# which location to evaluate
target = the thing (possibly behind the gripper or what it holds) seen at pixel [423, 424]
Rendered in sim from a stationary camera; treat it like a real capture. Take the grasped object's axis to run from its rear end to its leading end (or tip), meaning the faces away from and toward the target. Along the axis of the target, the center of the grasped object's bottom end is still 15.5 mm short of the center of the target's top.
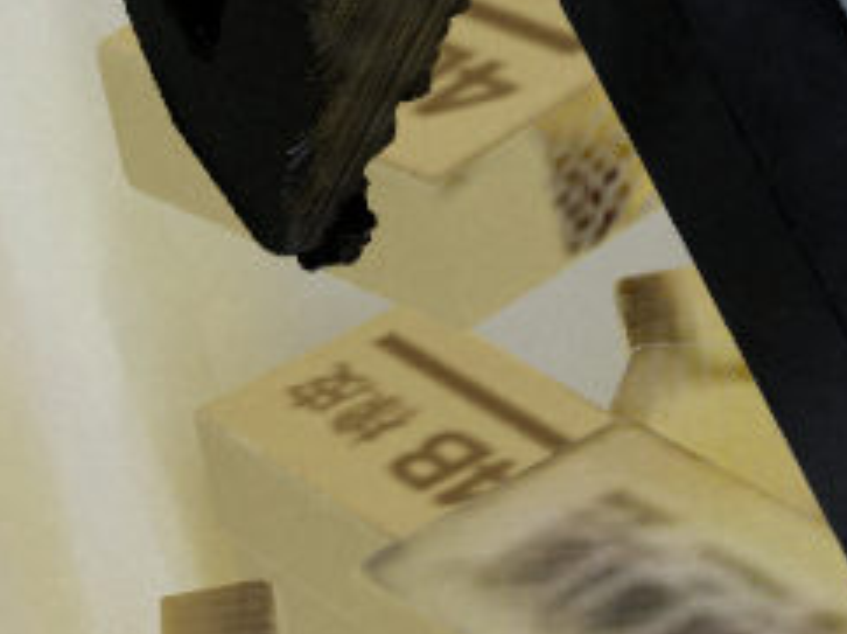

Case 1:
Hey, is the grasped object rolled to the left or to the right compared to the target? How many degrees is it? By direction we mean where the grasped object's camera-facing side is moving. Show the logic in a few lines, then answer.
Across its leading end, its midline runs from [287, 264] to [535, 108]
Matched to the target, that would run from [274, 257] to [548, 114]
So it's rolled about 7° to the right
Answer: 7° right
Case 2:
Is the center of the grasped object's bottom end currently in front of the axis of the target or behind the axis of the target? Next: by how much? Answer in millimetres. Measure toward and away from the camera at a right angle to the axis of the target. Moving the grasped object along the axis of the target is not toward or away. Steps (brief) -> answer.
Leading end at [413, 185], target at [423, 424]
Gap along the axis ≈ 15.5 mm
Pushed straight on, it lands at [455, 394]
Its miss has a component of 23.9 px away from the viewer
Scale that way ≈ 8.37 px/mm
Offset = 23.9 / 8.37 = 2.9 mm
Answer: 2.9 mm behind
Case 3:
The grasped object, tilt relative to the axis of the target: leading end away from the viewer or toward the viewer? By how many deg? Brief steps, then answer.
Leading end at [413, 185]
10 mm back along its center line: [384, 47]
If it were straight, that would be at [385, 46]
The difference has a component of 1.1 px toward the viewer
At about 7.75 px/mm, that's 1.1 / 7.75 = 0.1 mm
Its rear end leans asin(0.1 / 10) = 1° that way, so its leading end points away from the viewer
Answer: 1° away
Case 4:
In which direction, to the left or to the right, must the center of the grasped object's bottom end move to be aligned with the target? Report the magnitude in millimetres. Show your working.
Leading end at [413, 185], target at [423, 424]
Gap along the axis ≈ 15.5 mm
Pushed straight on, it lands at [455, 394]
Its miss has a component of 36.5 px to the right
Scale that way ≈ 15.89 px/mm
Offset = 36.5 / 15.89 = 2.3 mm
Answer: 2.3 mm left
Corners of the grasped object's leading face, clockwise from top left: [121, 190], [364, 41], [716, 179], [465, 342]
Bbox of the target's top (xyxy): [183, 288, 675, 571]
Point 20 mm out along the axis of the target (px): [368, 153]
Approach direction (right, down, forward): [0.22, 0.85, 0.47]
